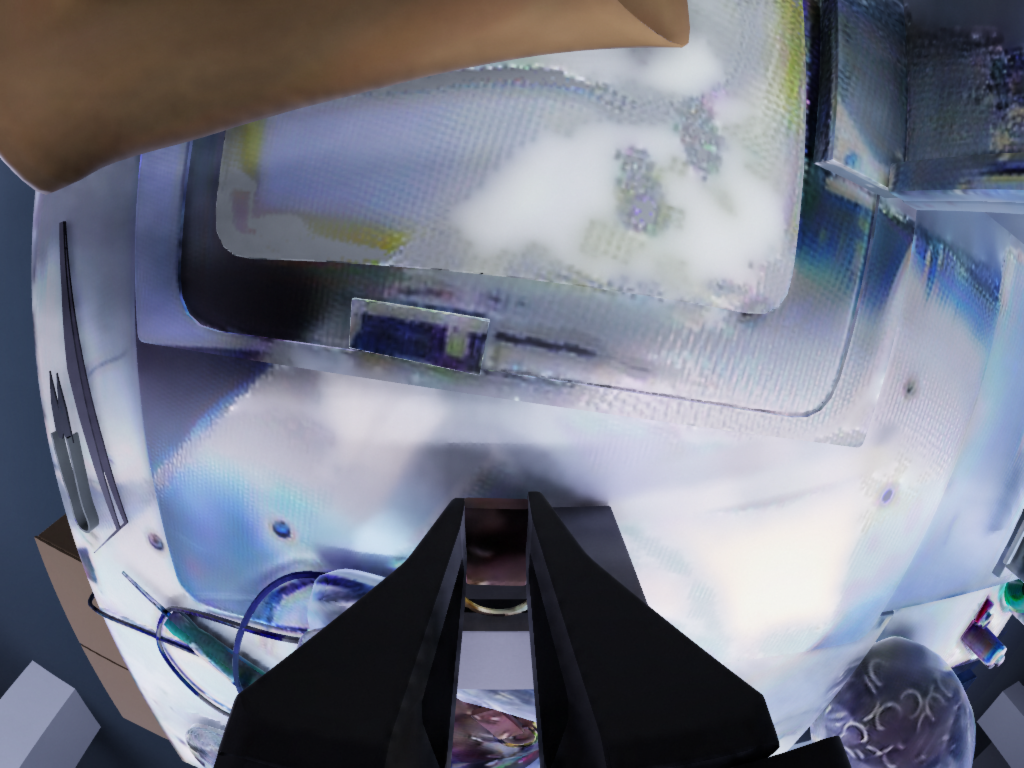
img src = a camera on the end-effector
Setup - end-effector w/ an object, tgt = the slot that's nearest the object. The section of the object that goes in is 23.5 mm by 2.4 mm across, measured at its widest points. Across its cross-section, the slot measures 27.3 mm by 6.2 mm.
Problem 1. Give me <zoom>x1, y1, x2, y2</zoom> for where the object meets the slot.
<zoom>370, 400, 660, 690</zoom>
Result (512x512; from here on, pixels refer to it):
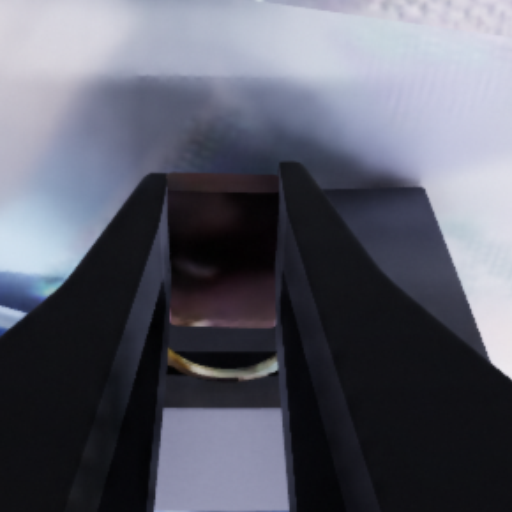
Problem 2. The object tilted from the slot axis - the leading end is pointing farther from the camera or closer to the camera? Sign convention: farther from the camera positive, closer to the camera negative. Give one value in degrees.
12
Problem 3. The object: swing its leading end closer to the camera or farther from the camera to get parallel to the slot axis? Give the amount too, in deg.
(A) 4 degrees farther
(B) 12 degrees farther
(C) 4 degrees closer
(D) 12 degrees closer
D
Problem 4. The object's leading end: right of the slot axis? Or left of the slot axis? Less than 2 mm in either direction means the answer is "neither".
neither
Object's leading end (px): (224, 379)
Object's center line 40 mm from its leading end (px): (222, 218)
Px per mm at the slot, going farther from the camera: 3.8
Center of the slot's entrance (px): (223, 363)
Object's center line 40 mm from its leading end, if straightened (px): (222, 181)
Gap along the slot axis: 0.3 mm
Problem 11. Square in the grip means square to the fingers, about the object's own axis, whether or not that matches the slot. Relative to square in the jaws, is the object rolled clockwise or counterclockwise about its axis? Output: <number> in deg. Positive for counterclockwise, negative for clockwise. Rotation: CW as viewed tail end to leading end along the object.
-2
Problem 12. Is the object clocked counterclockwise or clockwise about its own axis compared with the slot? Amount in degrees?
Clockwise, 2 degrees
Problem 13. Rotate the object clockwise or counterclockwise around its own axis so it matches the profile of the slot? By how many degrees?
Counterclockwise, 2 degrees
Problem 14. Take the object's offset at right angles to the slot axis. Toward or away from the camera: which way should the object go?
Away from the camera
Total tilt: 12 degrees
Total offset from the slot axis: 4.4 mm
